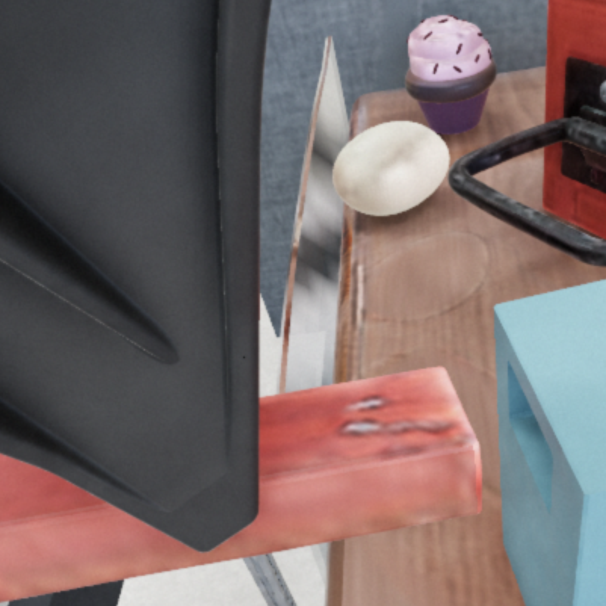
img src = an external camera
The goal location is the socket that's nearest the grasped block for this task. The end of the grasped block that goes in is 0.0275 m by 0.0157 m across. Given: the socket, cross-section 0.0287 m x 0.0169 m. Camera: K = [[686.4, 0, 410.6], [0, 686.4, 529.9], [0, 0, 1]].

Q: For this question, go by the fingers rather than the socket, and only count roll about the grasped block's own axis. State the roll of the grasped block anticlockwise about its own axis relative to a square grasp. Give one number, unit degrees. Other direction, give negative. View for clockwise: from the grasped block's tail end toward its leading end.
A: 1.9

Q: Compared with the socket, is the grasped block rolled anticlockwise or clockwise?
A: Anticlockwise

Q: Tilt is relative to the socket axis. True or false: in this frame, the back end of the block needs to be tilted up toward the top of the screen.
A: False

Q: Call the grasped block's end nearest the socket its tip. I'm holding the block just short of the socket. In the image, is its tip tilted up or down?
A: Down

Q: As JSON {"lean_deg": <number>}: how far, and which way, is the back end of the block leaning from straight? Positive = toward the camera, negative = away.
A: {"lean_deg": 2.5}

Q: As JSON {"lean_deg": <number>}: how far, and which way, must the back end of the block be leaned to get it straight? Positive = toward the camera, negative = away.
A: {"lean_deg": -2.5}

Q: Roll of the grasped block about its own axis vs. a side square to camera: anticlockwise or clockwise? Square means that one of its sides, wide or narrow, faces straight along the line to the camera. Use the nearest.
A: Clockwise

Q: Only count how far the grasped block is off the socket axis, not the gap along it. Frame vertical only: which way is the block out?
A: Toward the top

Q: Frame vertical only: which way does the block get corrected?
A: Toward the bottom

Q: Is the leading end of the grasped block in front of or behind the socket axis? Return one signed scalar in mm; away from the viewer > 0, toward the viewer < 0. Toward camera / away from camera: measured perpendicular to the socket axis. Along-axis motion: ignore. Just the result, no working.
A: -10.2

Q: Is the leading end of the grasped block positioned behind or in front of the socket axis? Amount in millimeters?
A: In front, 10.2 mm

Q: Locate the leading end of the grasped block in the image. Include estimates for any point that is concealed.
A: (464, 436)

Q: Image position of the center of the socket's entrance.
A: (528, 435)

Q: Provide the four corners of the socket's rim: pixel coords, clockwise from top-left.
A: (507, 357), (553, 455), (550, 516), (509, 420)

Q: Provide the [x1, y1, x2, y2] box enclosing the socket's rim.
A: [507, 357, 553, 516]

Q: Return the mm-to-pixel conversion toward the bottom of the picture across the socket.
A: 5.1

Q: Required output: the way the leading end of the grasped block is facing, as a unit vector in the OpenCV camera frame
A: [0.98, -0.18, 0.07]

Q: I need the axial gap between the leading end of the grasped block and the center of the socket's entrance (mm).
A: 13.7 mm

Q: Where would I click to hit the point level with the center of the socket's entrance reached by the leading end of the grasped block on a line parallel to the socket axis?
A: (537, 419)

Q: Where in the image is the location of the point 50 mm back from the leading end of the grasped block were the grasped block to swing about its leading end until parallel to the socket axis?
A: (194, 498)

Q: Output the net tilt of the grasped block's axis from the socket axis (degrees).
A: 3.9 deg
